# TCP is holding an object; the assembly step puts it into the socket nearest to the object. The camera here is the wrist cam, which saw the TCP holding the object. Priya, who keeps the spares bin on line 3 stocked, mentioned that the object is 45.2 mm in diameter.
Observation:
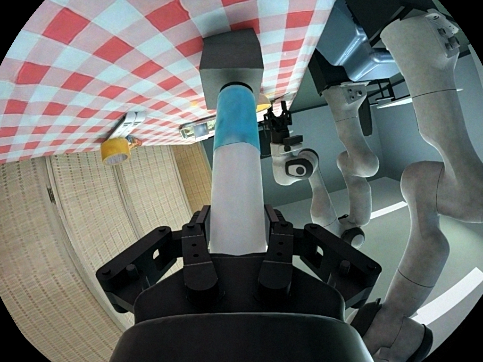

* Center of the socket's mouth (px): (236, 93)
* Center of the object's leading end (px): (236, 98)
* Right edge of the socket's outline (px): (253, 93)
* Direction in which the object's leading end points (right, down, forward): [-0.02, -0.91, 0.42]
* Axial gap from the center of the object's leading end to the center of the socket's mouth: 22.3 mm
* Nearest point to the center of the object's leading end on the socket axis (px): (236, 105)
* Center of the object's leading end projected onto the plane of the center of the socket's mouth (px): (236, 85)
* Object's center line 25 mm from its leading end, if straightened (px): (236, 114)
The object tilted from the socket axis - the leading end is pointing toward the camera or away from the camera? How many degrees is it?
10 degrees away
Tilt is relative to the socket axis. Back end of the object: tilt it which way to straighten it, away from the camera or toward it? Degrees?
Away from the camera, 10°
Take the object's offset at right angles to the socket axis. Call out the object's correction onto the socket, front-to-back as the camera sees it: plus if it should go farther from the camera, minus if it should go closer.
+15.6 mm
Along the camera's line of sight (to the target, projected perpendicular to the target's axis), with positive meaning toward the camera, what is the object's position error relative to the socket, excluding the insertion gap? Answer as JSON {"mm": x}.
{"mm": 15.6}
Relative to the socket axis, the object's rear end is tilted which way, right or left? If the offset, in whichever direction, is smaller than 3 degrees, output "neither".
neither
